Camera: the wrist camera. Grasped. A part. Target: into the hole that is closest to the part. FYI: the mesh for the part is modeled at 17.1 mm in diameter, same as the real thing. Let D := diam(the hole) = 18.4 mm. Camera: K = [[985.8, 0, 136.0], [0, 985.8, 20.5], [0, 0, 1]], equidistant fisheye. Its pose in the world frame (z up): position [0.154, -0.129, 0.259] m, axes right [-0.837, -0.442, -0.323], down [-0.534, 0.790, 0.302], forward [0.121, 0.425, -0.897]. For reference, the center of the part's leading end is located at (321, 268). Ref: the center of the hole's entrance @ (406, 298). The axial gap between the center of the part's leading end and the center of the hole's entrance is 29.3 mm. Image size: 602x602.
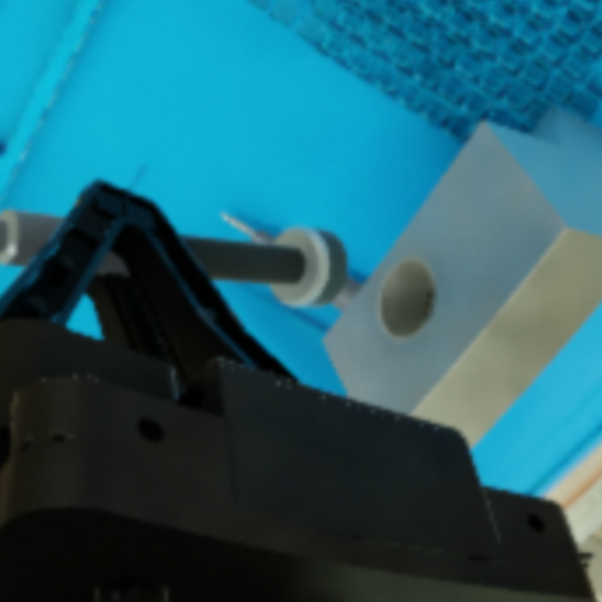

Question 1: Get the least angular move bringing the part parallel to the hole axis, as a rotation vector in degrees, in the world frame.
[-1, 11, 2]
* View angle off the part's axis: 44 degrees
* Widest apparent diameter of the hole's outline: 78 px
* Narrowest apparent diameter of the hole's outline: 51 px
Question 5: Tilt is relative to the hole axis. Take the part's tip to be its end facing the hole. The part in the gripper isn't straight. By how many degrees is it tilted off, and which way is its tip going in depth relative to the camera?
10°, tip away from the camera
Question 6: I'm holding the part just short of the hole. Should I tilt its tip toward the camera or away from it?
Toward the camera.
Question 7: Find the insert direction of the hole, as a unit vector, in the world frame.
[-0.85, 0.00, -0.53]
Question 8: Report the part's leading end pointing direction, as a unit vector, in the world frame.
[-0.73, 0.05, -0.69]
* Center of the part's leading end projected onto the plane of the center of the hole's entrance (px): (419, 287)
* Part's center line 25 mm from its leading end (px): (235, 261)
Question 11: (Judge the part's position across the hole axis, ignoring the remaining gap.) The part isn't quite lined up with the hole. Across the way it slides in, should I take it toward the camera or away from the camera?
away
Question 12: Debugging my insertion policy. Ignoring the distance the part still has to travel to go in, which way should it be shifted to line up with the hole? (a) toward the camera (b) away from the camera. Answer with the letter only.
b
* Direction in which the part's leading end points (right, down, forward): [0.81, 0.22, 0.55]
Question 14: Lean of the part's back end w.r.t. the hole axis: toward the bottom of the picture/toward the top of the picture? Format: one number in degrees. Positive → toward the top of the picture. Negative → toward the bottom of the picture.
-5
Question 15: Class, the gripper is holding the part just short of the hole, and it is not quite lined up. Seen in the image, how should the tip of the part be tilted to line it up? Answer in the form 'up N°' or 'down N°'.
down 5°
